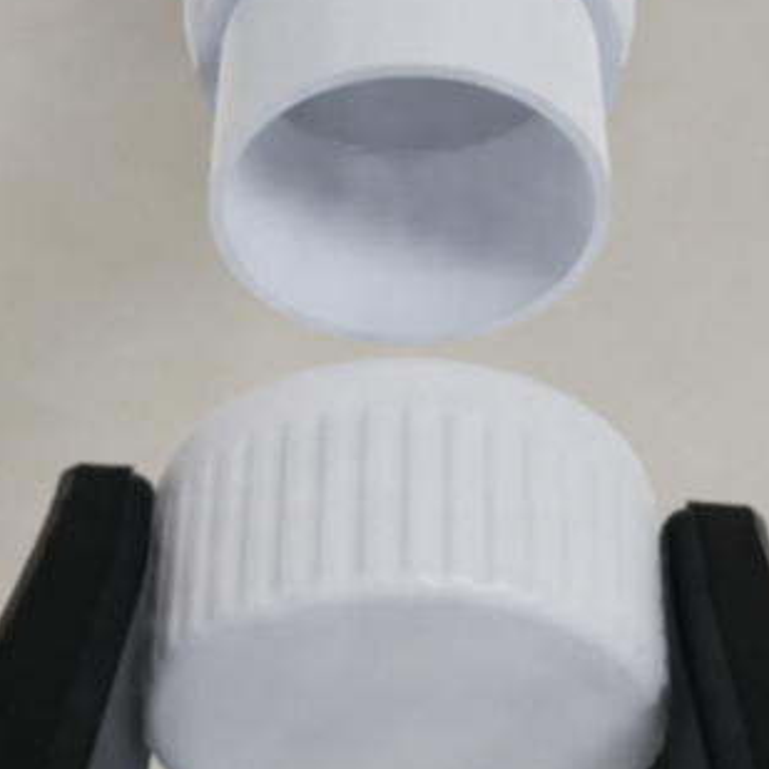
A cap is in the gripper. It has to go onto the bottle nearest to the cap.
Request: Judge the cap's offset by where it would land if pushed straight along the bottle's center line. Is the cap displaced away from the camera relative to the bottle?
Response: Yes
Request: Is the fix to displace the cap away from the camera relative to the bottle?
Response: No
